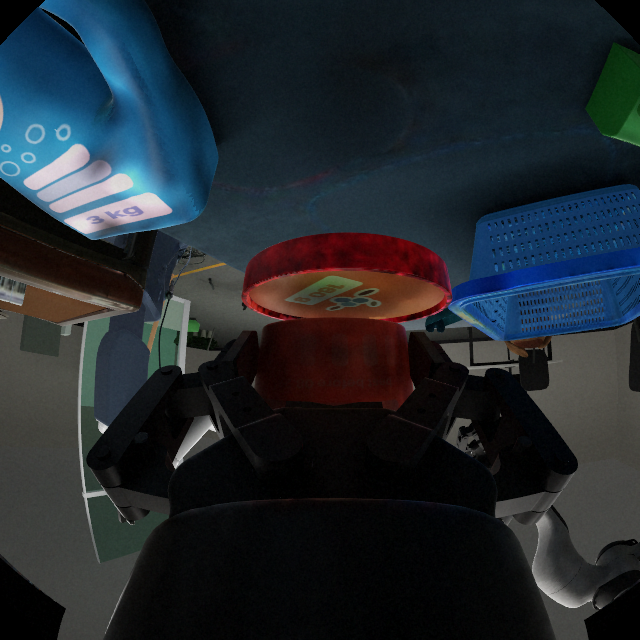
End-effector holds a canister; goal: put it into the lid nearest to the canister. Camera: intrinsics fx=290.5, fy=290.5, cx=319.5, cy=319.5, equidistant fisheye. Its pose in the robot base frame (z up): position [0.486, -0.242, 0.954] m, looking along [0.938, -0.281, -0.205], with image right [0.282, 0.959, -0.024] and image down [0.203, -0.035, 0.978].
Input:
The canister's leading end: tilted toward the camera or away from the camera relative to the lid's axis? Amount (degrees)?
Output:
2° toward
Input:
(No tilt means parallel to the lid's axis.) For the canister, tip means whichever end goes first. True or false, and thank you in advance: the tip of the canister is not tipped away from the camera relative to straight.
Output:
True
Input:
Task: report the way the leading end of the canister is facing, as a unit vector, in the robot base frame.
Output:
[-0.03, -0.01, -1.00]
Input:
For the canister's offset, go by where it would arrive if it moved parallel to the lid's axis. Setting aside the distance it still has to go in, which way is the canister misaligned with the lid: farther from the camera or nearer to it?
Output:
Farther
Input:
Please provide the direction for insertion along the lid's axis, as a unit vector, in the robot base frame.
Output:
[0.00, 0.00, -1.00]
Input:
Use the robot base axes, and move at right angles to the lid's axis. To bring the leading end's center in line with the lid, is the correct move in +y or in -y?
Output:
+y
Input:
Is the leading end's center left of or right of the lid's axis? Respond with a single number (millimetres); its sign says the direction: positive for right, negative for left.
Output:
-7.3
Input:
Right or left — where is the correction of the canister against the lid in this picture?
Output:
Right
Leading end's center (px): (333, 329)
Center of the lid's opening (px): (346, 307)
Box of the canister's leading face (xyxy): [262, 316, 405, 337]
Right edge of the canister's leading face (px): (403, 329)
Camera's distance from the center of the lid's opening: 16.2 cm
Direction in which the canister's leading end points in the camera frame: [0.01, -0.98, 0.17]
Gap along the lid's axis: 10.7 mm
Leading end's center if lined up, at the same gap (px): (346, 326)
